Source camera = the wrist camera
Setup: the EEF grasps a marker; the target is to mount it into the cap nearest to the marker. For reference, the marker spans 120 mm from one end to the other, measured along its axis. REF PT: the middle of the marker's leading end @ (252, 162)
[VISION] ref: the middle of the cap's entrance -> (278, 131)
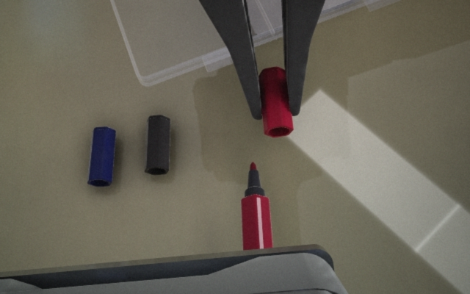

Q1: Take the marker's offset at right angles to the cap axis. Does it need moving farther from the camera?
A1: Yes.
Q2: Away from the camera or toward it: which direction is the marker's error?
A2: Toward the camera.
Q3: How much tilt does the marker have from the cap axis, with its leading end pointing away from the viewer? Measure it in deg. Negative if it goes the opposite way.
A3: 15.8
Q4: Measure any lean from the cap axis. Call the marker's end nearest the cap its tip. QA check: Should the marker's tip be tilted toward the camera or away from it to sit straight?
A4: The tip should be tilted 15.8° toward the camera.
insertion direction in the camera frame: [-0.07, -0.92, 0.38]
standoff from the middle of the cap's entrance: 13.0 mm
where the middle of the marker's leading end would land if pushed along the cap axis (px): (250, 130)
